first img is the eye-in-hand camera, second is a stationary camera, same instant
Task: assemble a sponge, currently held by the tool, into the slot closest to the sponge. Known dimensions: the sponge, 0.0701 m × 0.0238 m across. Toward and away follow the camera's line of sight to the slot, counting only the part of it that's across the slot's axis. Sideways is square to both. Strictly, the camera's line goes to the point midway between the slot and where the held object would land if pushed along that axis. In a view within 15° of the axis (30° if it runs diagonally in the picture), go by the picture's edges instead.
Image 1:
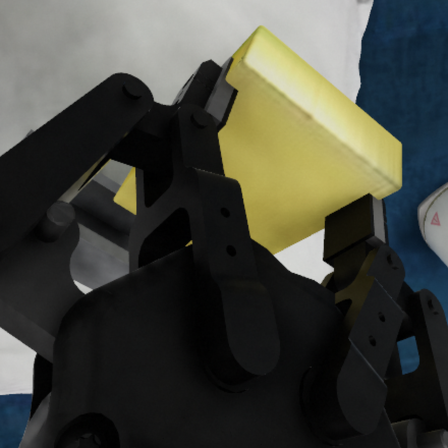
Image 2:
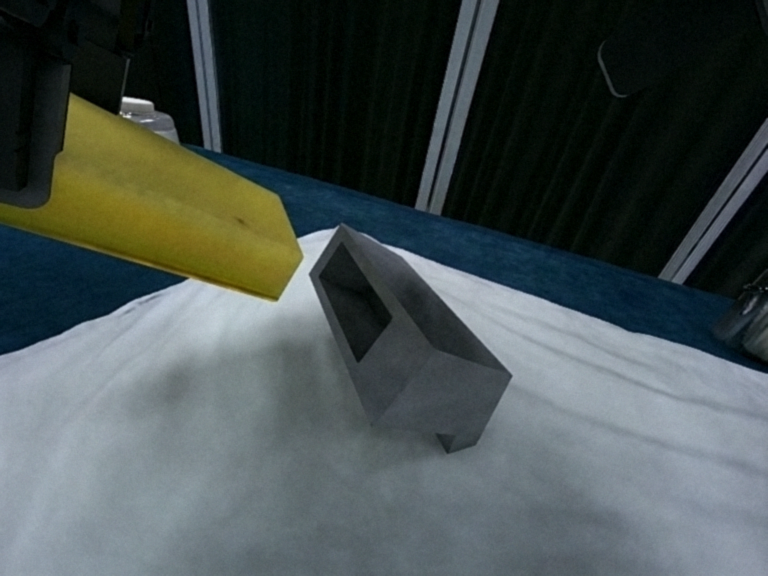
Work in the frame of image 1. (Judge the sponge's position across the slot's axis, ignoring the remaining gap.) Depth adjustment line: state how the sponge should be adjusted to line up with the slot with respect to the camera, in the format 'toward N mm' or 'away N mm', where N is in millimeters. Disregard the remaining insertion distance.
toward 7.9 mm
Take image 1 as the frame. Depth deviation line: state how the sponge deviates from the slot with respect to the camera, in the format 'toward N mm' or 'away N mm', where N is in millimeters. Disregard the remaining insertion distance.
away 7.9 mm
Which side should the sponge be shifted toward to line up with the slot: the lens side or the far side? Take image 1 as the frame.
the lens side
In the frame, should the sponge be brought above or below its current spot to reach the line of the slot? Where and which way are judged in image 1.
Above
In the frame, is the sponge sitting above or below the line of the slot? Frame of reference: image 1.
Below
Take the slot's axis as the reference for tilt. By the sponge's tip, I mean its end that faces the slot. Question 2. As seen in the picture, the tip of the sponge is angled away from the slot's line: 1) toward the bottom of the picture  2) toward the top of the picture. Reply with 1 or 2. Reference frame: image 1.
1
